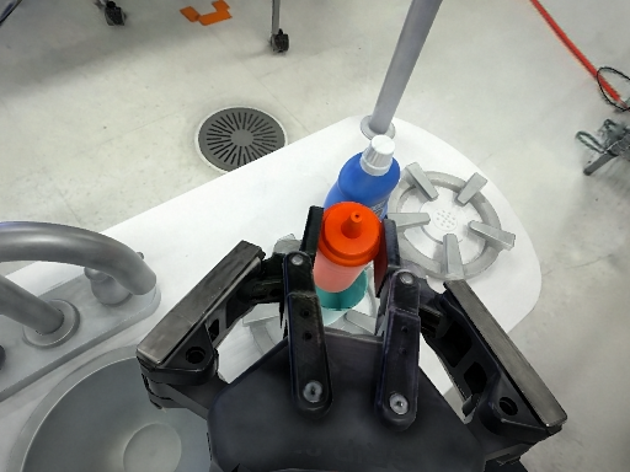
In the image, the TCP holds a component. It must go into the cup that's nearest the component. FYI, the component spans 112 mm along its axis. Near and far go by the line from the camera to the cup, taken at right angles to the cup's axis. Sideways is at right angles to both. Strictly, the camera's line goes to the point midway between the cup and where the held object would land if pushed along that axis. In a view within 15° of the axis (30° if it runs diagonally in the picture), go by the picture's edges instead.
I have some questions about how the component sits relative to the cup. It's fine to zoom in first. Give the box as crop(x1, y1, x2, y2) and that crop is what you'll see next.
crop(190, 130, 440, 380)
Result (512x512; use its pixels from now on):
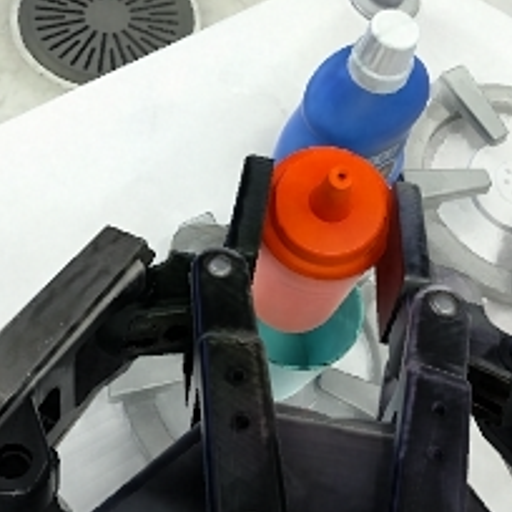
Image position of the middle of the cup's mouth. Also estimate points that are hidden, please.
x=298, y=304
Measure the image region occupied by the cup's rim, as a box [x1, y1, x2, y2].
[235, 247, 360, 366]
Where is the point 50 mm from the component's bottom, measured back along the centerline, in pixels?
x=309, y=248
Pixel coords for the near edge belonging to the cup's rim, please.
x=271, y=359
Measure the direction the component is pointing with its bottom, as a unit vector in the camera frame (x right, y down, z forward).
[-0.05, 0.30, 0.95]
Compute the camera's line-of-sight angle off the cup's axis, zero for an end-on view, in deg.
24°
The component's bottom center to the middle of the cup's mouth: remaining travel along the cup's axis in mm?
7.3 mm
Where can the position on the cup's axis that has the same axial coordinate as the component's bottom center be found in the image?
x=302, y=297
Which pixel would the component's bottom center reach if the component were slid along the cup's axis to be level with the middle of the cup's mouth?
x=289, y=292
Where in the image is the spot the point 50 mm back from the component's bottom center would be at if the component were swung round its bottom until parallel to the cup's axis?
x=323, y=220
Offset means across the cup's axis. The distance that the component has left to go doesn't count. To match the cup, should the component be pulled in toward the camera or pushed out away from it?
Pulled in
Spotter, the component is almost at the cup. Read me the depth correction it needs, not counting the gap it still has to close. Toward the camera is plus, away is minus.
+2.7 mm
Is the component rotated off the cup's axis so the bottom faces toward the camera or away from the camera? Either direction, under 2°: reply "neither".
Away
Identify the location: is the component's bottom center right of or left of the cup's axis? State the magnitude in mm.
Left, 5.1 mm
